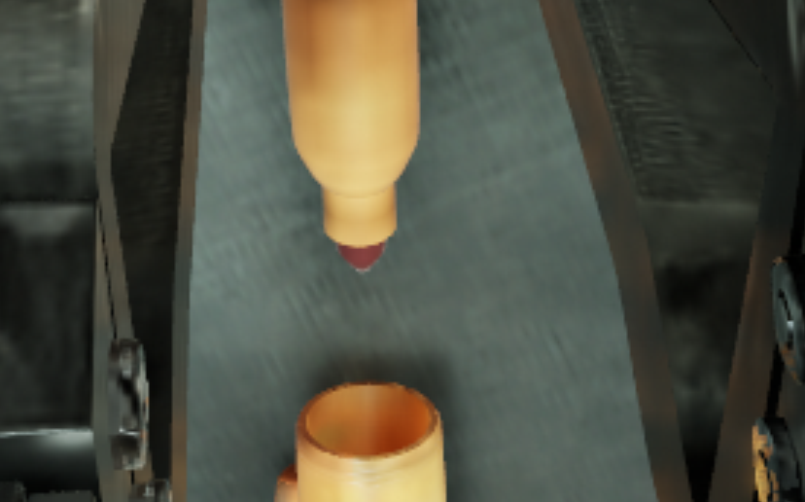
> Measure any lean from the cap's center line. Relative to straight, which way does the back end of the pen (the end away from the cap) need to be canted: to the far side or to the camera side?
Far side
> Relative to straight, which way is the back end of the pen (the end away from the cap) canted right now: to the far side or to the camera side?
Camera side
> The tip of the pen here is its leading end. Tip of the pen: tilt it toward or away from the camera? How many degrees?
Toward, 9.7°
